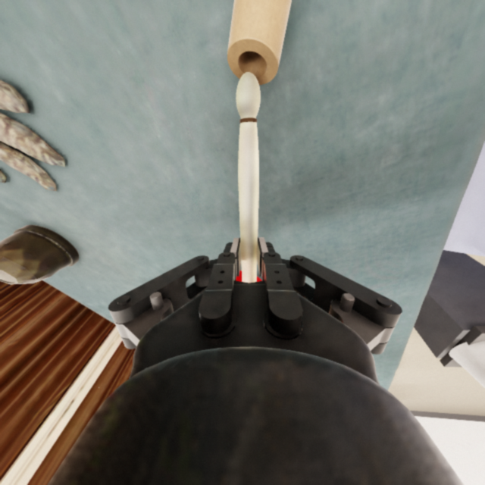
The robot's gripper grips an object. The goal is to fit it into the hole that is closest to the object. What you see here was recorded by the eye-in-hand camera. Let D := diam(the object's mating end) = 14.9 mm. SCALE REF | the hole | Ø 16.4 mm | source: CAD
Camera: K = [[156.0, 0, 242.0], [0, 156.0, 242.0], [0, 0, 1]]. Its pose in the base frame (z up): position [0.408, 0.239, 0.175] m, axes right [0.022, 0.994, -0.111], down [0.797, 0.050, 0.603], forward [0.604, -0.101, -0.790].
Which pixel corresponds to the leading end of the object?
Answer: (248, 72)
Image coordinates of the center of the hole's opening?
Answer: (252, 65)
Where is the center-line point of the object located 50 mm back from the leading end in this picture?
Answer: (248, 167)
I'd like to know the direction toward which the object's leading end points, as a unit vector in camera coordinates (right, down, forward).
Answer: [-0.03, -0.86, -0.51]
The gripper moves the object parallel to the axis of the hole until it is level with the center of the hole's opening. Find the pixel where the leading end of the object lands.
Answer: (248, 69)
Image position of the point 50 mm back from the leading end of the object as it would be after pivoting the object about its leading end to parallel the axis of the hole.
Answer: (233, 165)
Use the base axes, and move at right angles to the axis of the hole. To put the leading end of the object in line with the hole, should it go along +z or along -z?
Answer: +z
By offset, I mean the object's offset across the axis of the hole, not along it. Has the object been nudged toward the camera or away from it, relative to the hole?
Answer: Away from it
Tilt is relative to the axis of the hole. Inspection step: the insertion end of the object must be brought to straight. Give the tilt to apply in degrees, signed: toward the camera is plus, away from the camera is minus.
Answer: -16°
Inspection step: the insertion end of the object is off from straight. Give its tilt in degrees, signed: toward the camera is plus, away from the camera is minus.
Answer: 16°
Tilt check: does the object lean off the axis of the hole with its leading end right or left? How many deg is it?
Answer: Left, 13°
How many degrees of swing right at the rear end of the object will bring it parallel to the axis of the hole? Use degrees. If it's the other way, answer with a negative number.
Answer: -13
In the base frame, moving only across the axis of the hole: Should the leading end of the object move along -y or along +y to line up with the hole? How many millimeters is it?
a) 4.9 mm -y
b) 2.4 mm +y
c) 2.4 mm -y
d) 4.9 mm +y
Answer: b
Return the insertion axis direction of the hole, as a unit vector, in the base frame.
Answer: [-0.90, 0.16, -0.40]
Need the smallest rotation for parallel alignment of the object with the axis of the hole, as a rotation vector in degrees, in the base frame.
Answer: [2, -18, -10]
